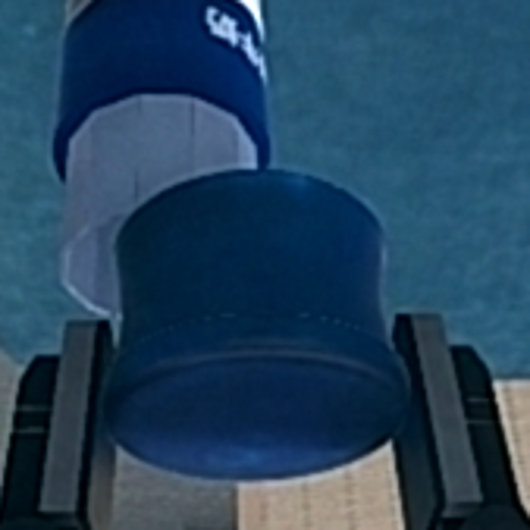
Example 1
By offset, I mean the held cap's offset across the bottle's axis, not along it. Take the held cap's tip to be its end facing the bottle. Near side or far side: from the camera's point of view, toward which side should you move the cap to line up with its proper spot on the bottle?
Far side
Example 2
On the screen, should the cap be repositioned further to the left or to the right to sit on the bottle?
It should be repositioned further to the left.
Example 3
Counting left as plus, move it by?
16 mm
